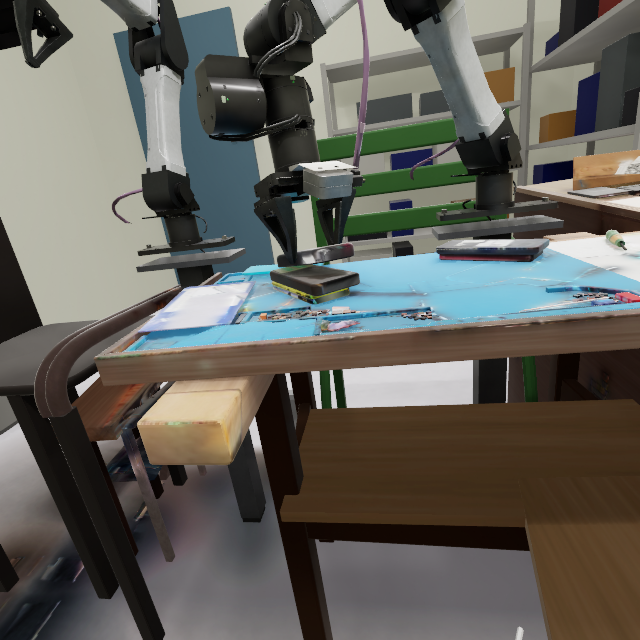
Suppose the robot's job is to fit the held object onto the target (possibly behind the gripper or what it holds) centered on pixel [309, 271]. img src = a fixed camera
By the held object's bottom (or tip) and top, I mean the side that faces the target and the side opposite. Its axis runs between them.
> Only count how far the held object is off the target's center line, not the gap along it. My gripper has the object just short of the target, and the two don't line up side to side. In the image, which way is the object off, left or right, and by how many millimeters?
Right, 7 mm

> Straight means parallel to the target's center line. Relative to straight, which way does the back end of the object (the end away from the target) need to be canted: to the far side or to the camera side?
Camera side

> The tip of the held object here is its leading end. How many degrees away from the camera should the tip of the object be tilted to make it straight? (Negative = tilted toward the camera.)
8°

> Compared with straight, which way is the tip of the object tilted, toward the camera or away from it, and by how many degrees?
Toward the camera, 8°

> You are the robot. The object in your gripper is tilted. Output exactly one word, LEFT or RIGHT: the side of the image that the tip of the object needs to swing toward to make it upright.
LEFT

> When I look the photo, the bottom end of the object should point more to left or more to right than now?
left

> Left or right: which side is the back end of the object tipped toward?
Left
